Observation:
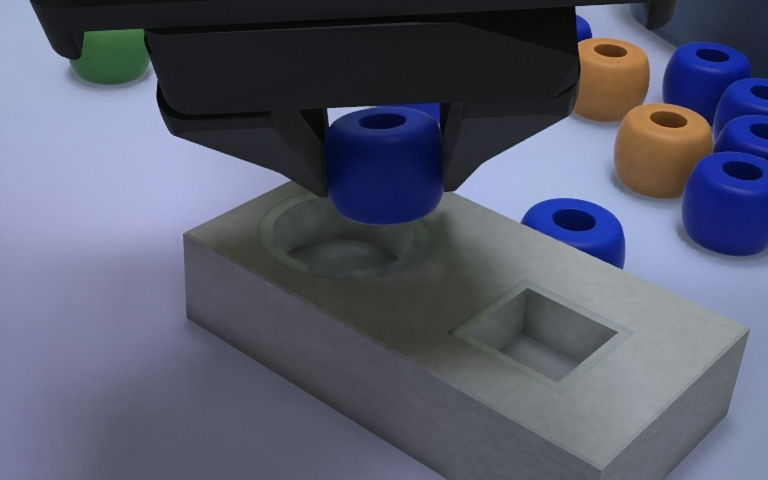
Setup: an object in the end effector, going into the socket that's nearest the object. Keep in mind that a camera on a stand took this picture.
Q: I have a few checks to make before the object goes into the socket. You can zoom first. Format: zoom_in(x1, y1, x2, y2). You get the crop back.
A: zoom_in(130, 0, 540, 410)
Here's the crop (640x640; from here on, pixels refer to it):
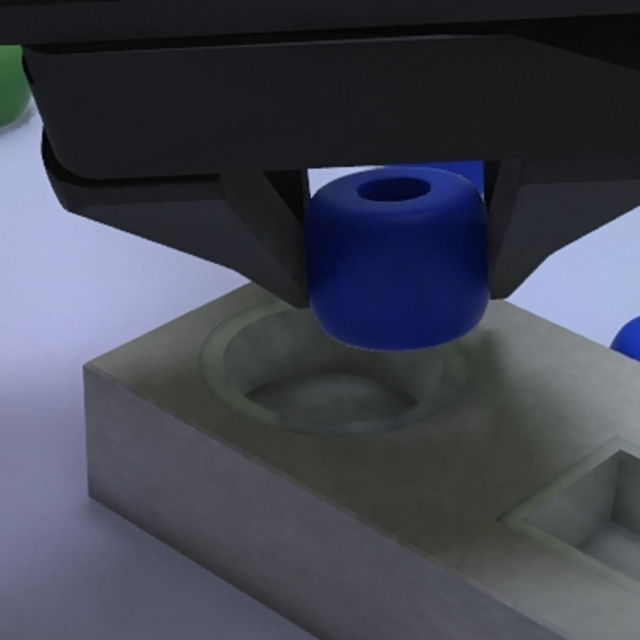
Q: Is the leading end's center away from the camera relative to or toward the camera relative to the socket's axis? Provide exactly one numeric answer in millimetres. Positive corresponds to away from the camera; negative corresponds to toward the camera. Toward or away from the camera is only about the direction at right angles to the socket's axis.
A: 0
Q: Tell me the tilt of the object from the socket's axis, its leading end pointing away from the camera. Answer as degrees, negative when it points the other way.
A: -8
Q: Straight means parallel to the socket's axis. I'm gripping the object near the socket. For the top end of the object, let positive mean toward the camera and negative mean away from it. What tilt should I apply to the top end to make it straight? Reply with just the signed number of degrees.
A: 8
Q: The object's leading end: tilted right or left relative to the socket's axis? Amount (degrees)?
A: right, 6°
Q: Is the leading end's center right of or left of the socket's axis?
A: right
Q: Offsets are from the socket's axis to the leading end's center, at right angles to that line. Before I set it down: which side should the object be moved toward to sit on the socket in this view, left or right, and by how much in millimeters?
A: Left, 10 millimeters
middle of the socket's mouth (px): [333, 361]
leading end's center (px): [401, 323]
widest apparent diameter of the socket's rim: 220 px
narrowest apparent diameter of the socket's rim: 117 px
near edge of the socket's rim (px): [328, 422]
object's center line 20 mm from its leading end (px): [394, 196]
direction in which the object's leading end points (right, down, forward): [0.06, 0.91, 0.41]
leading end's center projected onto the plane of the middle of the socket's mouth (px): [399, 364]
